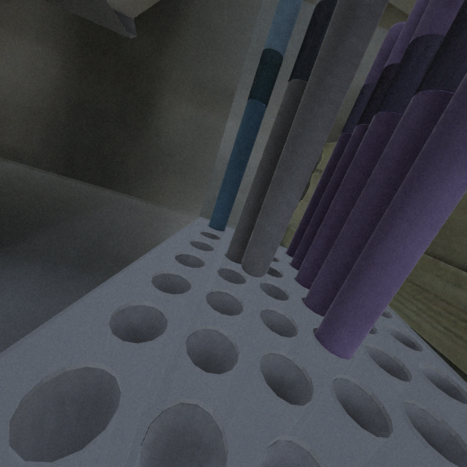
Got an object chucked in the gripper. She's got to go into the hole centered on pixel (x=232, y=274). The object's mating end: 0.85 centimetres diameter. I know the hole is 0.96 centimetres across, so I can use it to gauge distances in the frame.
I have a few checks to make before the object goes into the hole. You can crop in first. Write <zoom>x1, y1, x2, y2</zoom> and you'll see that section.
<zoom>160, 170, 300, 310</zoom>
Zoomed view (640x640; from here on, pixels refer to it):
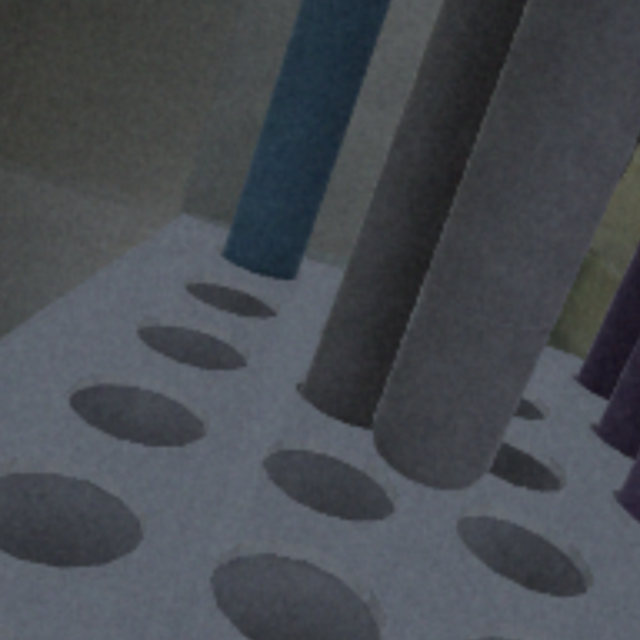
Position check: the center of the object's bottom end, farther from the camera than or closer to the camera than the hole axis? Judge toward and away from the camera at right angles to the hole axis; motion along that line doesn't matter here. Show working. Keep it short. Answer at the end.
Lower end at (425, 457), hole at (331, 477)
Gap along the axis ≈ 2.4 mm
Pushed straight in, it lands at (413, 487)
Its miss has a component of 22.5 px farther from the camera
Scale that way ≈ 6.78 px/mm
Offset = 22.5 / 6.78 = 3.3 mm
=> Farther
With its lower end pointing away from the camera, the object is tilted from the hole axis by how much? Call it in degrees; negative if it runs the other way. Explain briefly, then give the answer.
If it were straight, the object would be seen about 65° from end-on
It's seen about 58° from end-on
Its top leans 65 - 58 = 7° closer to the camera, so its lower end points farther from the camera
=> +7
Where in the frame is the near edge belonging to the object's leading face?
(414, 491)
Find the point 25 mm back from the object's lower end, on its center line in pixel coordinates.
(564, 115)
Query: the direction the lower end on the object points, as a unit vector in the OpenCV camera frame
[-0.28, 0.87, 0.41]
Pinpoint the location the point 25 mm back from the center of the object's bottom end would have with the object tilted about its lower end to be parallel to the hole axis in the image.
(567, 110)
